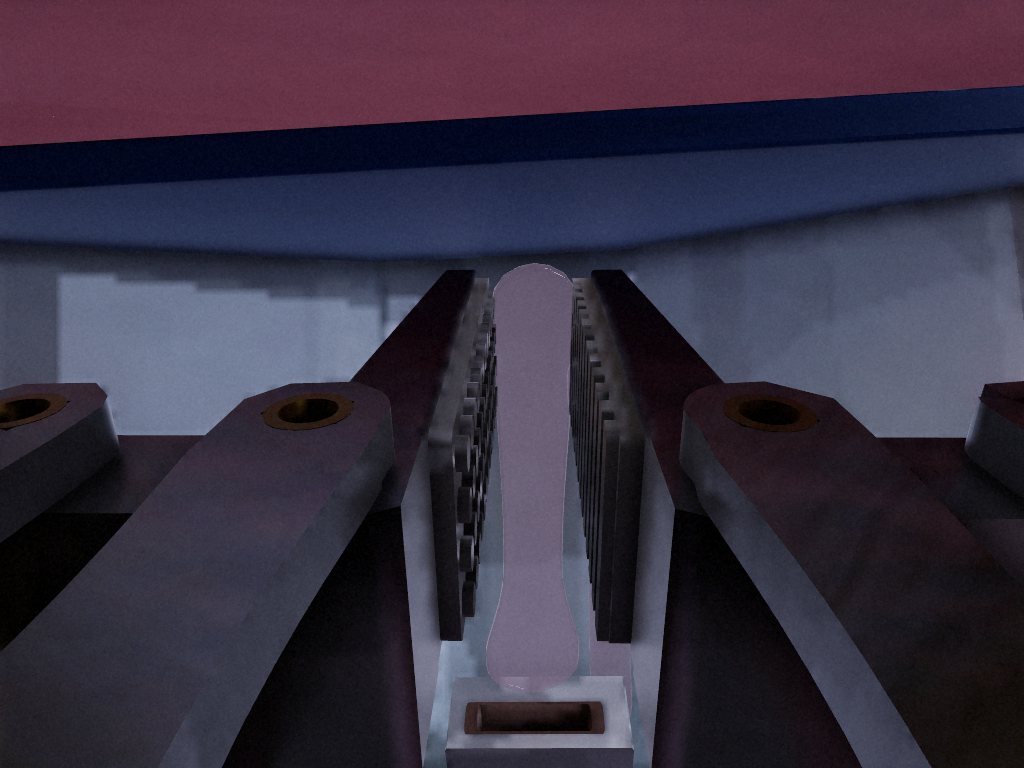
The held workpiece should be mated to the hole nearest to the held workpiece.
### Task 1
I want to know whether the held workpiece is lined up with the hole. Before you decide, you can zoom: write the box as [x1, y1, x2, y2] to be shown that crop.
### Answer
[320, 348, 740, 768]
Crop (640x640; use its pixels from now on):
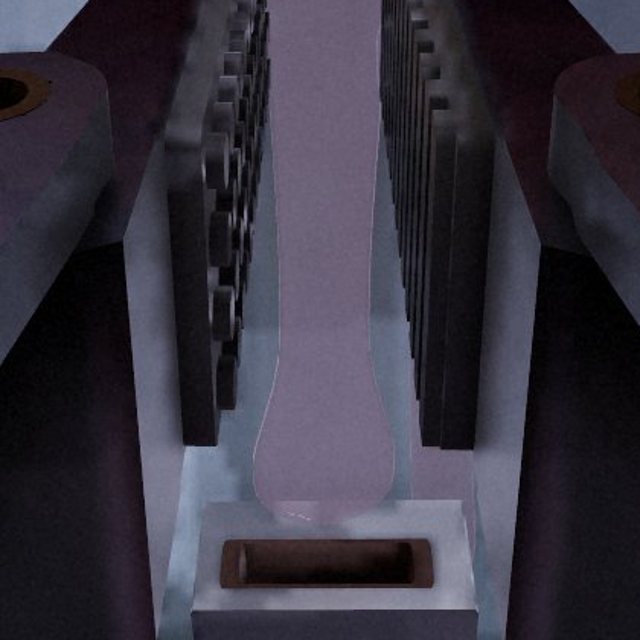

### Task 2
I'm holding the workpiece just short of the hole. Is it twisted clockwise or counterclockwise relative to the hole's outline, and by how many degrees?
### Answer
Counterclockwise, 4 degrees.

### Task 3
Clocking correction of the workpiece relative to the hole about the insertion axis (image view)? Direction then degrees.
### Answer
CW 4 deg

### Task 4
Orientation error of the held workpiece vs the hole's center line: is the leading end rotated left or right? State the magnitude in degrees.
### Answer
Left, 1°

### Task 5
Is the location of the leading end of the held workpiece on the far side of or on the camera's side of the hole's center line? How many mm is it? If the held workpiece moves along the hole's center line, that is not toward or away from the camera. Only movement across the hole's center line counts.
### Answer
Far side, 7.5 mm

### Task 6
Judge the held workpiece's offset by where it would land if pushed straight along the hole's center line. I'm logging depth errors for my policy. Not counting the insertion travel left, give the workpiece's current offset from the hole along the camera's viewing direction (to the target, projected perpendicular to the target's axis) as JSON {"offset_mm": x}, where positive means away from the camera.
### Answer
{"offset_mm": 7.5}

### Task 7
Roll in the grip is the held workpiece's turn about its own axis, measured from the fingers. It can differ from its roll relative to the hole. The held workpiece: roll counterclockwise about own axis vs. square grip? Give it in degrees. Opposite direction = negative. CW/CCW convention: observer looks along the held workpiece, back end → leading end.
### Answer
+4

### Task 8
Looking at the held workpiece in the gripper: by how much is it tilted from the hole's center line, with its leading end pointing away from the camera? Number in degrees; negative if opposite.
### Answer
+12

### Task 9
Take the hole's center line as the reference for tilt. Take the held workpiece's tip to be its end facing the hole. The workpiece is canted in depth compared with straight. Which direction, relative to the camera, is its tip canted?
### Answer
Away from the camera

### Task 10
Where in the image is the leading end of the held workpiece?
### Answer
(323,521)

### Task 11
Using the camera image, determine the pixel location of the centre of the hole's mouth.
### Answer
(326,563)

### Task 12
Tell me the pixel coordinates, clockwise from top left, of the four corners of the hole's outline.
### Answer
(241,543), (411,542), (415,583), (237,584)

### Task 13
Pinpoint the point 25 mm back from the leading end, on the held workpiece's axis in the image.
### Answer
(324,438)

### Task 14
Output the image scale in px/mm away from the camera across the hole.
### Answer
5.5

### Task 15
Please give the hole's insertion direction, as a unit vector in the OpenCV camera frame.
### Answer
[0.04, 0.88, 0.46]

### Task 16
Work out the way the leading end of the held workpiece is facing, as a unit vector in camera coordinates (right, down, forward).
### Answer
[0.02, 0.77, 0.63]

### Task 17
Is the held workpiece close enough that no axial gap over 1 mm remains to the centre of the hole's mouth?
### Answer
Yes

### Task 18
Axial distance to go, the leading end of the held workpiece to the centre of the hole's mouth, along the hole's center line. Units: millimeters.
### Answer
0.6 mm

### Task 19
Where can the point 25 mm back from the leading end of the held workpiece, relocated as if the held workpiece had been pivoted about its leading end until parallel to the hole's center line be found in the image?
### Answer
(319,411)

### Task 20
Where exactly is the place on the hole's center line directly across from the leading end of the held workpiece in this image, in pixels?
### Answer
(326,560)
